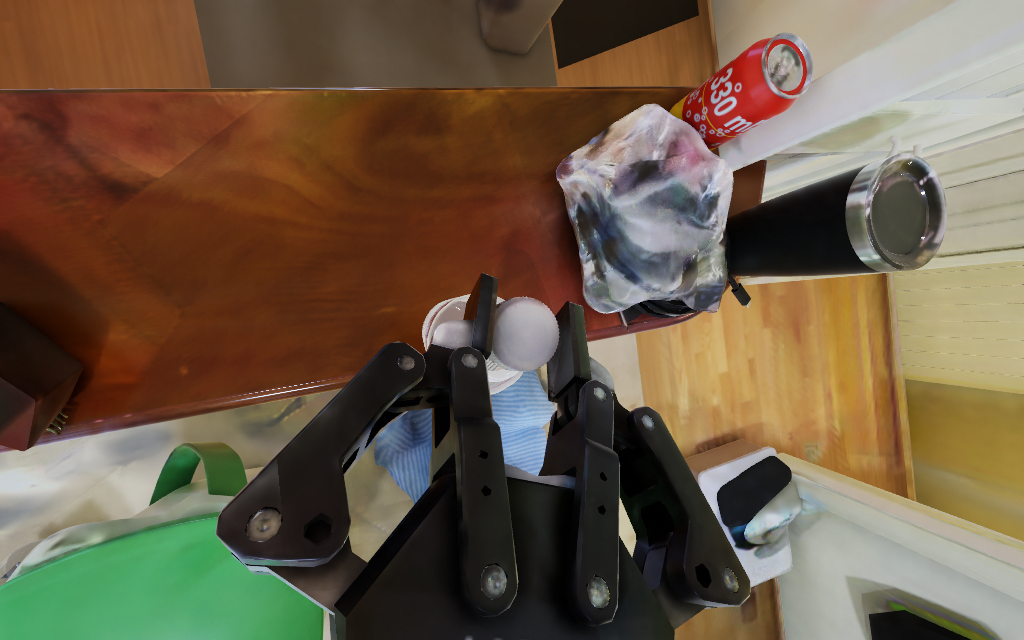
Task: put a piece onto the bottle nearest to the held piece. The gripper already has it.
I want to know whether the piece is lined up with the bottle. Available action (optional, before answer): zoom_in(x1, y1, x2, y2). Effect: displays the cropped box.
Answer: zoom_in(440, 260, 590, 410)
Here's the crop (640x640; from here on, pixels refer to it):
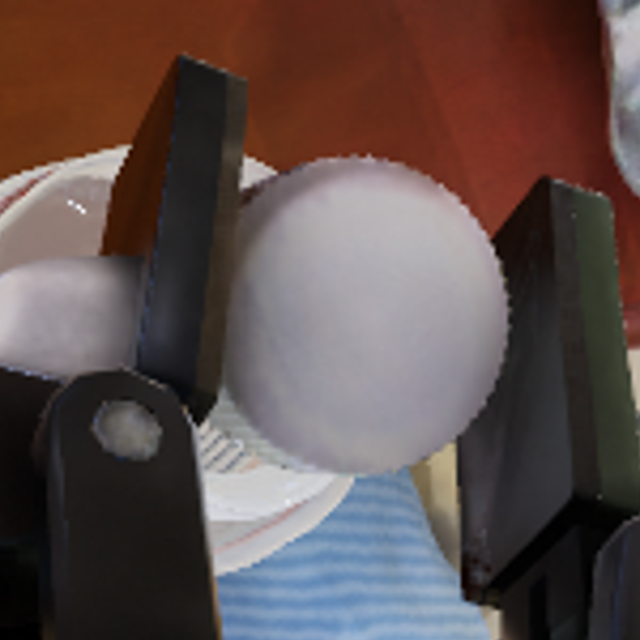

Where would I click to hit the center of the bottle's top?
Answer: (260, 403)

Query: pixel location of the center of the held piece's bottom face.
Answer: (316, 321)

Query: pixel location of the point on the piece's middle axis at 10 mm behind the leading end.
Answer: (347, 316)

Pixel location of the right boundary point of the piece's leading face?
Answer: (458, 318)

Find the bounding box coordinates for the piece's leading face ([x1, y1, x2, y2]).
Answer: [166, 171, 457, 473]

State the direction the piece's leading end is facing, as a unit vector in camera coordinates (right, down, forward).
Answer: [-0.29, 0.08, 0.95]

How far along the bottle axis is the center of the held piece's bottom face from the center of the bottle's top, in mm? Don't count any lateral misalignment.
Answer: Hard to tell when looking along the axis: about 18 to 38 mm. A look from the side would settle it.

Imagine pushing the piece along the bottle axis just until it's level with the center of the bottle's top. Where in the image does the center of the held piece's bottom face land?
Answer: (264, 309)

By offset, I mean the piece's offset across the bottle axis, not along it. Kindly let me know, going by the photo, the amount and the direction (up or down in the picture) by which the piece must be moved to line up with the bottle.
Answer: Down, 10.6 mm

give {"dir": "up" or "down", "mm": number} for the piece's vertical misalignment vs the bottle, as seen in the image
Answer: {"dir": "up", "mm": 10.6}
